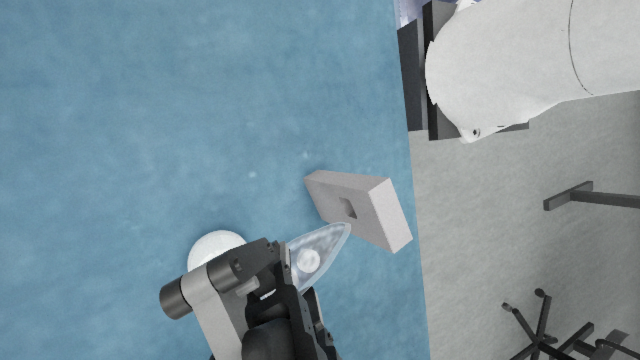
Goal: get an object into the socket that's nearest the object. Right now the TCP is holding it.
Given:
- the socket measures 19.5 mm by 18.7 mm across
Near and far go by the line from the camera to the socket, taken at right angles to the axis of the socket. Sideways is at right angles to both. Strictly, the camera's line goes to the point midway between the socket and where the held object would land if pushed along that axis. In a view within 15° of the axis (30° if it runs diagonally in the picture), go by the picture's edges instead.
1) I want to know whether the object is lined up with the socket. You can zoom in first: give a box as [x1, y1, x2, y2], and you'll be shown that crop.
[270, 190, 400, 320]
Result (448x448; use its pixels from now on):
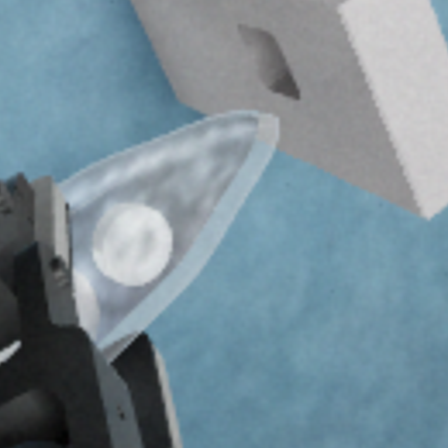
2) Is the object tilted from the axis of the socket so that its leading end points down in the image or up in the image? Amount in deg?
up, 5 degrees
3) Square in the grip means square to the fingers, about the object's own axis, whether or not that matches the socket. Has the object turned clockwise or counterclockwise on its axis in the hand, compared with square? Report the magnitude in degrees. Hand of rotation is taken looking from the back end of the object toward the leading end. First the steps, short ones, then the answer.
Across its leading end, its midline runs from (260, 108) to (270, 125)
Square in the fingers, that would run from (261, 108) to (270, 125)
So it's rolled about 1° counterclockwise
Answer: counterclockwise, 1 degree
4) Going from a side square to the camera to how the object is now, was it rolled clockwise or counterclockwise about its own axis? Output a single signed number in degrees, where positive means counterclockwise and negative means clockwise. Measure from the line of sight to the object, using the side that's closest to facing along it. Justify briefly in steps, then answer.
Across its leading end, its midline runs from (260, 108) to (270, 125)
Square to the camera, that would run from (258, 108) to (272, 125)
So it's rolled about 26° clockwise
Answer: -26
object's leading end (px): (265, 116)
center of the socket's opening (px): (268, 61)
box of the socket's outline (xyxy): [234, 22, 304, 103]
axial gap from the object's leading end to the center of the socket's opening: 10.1 mm
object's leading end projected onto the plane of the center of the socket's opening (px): (298, 94)
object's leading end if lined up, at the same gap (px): (236, 83)
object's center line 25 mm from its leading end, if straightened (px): (179, 175)
